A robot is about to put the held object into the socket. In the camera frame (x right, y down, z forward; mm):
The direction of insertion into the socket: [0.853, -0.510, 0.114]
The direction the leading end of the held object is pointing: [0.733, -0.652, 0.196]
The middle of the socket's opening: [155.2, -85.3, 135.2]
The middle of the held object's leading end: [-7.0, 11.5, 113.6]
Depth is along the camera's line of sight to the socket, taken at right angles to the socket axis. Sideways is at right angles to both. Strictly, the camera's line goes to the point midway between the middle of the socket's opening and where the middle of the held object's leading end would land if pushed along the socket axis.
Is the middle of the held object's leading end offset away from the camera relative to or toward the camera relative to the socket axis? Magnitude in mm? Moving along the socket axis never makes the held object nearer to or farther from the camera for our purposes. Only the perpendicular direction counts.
away, 0.2 mm
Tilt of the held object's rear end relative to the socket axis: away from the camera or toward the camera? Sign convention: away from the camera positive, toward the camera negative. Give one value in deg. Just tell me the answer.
-4.3
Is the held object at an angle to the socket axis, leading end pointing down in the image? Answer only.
no
